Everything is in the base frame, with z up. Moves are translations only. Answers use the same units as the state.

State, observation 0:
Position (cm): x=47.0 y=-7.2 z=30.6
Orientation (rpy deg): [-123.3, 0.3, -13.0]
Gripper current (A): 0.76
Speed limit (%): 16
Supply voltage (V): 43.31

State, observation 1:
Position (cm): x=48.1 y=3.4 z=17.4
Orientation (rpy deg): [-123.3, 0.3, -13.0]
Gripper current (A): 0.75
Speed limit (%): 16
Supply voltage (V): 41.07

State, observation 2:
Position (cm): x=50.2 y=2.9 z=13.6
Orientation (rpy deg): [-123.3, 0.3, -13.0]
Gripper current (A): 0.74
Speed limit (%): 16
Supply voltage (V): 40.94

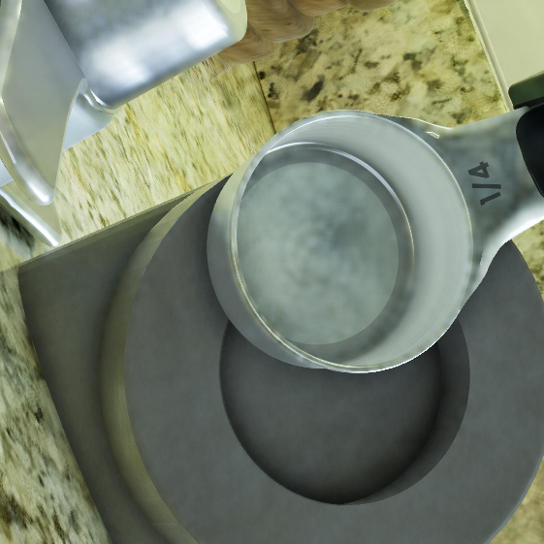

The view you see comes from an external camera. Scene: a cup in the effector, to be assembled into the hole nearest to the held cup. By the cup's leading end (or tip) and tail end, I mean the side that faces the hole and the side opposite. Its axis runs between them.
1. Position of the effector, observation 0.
x=47.0 y=-7.2 z=30.6

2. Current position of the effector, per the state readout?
x=50.2 y=2.9 z=13.6
